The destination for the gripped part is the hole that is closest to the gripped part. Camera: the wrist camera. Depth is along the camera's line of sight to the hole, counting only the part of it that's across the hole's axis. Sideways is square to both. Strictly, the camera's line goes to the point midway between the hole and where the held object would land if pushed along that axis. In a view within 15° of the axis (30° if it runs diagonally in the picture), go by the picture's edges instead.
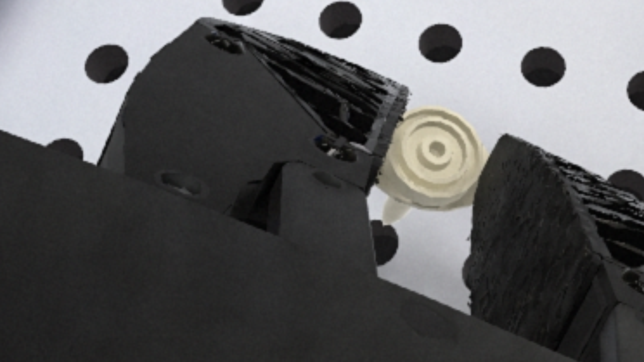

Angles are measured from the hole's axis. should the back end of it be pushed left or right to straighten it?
left

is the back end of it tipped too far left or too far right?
right
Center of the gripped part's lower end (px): (383, 225)
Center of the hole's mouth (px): (374, 243)
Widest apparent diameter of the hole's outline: 49 px
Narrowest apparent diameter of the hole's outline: 46 px
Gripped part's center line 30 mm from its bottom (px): (423, 168)
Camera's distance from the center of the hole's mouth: 21.4 cm
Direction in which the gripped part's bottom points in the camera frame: [-0.32, 0.46, 0.83]
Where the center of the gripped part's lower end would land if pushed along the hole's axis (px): (390, 241)
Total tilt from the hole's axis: 21.0°
